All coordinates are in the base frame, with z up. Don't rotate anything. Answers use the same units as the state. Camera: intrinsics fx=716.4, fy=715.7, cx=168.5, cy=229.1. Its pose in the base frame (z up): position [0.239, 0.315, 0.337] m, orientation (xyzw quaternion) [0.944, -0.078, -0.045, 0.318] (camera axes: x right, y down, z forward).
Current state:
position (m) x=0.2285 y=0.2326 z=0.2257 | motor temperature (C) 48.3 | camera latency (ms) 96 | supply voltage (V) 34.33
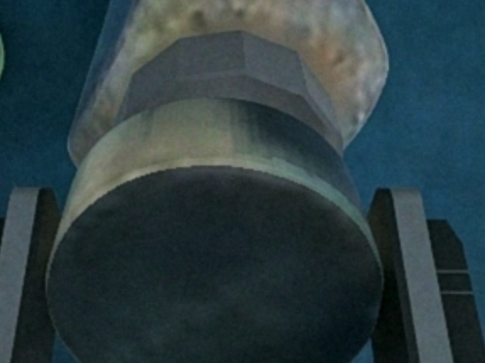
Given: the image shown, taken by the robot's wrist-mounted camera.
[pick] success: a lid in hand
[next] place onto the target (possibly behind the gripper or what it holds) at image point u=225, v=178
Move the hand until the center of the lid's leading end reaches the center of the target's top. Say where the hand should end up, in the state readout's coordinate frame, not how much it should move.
x=0.2319 y=0.2318 z=0.2062
